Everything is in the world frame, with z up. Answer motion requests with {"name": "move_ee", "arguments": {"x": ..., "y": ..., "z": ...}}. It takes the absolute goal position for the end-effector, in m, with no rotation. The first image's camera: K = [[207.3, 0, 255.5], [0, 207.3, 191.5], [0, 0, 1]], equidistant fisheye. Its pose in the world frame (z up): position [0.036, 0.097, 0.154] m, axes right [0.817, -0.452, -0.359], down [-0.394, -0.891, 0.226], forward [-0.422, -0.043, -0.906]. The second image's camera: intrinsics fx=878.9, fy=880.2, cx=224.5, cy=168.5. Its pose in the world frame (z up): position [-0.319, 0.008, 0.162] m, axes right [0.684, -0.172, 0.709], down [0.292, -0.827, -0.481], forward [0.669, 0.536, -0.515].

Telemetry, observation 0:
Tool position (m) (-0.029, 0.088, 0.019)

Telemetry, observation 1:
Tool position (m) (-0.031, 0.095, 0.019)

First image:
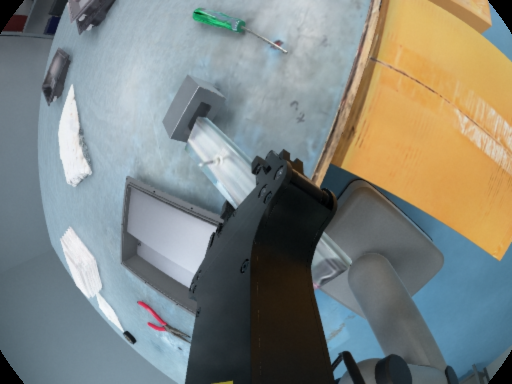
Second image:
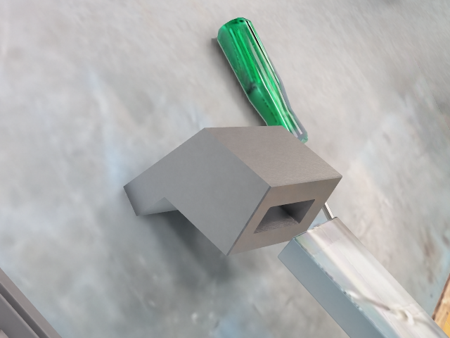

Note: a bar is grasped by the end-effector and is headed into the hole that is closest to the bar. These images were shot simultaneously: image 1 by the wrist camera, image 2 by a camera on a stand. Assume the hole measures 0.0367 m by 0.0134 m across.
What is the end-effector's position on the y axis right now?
0.095
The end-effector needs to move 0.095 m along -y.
{"name": "move_ee", "arguments": {"x": -0.031, "y": 0.000, "z": 0.019}}
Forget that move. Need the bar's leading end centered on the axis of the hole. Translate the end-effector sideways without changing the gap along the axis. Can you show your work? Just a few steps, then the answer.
Now at (-0.031, 0.095, 0.019)
Move by (0.008, 0.002, -0.004)
x: -0.031 + 0.008 = -0.023
y: 0.095 + 0.002 = 0.097
z: 0.019 - 0.004 = 0.015
So: {"name": "move_ee", "arguments": {"x": -0.023, "y": 0.097, "z": 0.015}}
